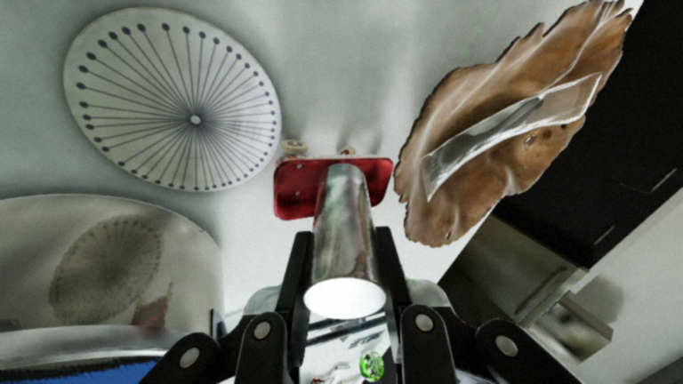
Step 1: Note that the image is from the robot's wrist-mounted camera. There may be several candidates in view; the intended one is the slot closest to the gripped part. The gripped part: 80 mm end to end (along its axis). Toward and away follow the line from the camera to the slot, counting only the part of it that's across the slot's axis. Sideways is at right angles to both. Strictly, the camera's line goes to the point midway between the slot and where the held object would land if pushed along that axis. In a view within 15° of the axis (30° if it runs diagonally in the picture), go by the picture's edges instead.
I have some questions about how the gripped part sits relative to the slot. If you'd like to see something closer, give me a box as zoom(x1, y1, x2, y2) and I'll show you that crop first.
zoom(170, 24, 530, 384)
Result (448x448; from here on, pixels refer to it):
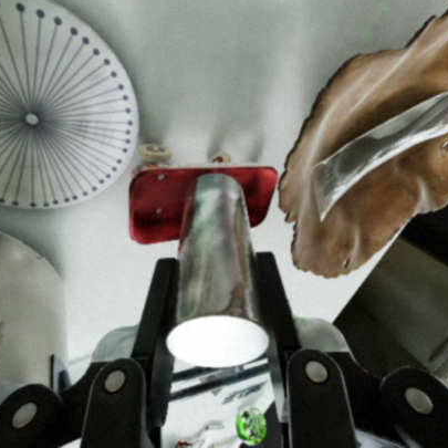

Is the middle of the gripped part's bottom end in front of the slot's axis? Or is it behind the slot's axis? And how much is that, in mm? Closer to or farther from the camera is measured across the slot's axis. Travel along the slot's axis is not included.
in front, 11.6 mm

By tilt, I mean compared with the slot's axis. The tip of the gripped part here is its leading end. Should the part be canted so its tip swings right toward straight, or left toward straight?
Left

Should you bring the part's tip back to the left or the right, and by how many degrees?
The left, 22°

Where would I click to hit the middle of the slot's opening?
(211, 204)

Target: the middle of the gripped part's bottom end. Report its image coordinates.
(214, 198)

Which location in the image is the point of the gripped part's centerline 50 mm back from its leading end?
(216, 267)

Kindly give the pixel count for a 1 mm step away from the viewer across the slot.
1.2

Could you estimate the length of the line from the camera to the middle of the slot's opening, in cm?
15.8 cm

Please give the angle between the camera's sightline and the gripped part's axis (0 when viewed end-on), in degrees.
34 deg

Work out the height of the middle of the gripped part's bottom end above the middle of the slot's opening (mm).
11.3 mm

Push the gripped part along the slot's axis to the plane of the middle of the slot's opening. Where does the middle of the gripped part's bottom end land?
(206, 189)

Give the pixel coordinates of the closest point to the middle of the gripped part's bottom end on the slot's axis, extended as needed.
(219, 214)
